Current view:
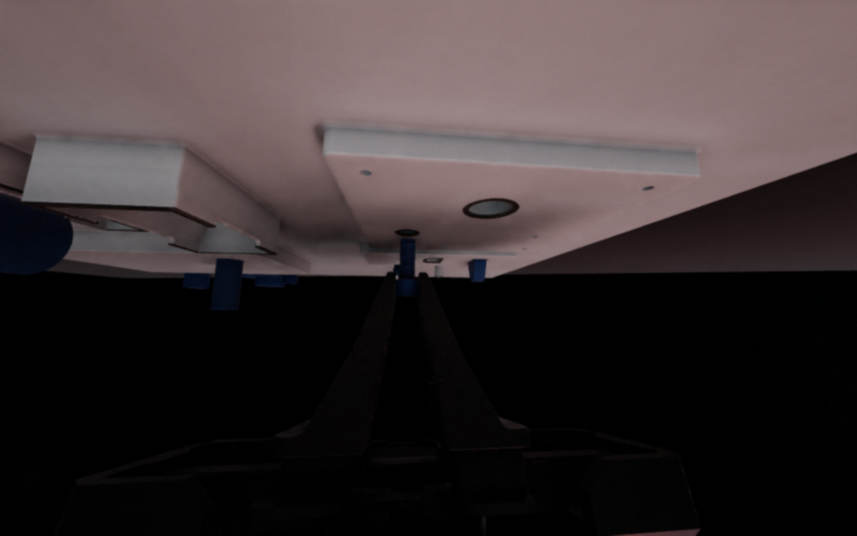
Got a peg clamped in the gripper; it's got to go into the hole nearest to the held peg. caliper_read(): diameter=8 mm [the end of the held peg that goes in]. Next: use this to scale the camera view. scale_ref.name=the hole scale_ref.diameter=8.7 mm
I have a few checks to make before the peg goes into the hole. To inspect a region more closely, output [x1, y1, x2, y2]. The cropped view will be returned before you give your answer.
[340, 190, 450, 300]
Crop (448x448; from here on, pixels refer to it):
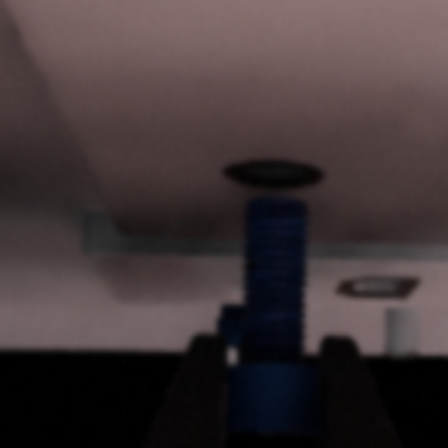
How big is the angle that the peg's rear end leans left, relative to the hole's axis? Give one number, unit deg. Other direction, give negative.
0
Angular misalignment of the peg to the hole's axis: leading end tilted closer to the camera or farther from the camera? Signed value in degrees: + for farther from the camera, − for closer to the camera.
-2
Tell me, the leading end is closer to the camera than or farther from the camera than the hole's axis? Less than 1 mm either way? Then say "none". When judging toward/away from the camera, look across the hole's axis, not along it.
Closer
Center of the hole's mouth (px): (274, 174)
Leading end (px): (276, 204)
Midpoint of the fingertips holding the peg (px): (283, 343)
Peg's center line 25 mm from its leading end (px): (272, 406)
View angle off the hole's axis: 74°
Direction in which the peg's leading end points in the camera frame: [0.01, -0.99, 0.12]
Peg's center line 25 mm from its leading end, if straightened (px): (273, 406)
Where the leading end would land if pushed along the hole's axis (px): (277, 168)
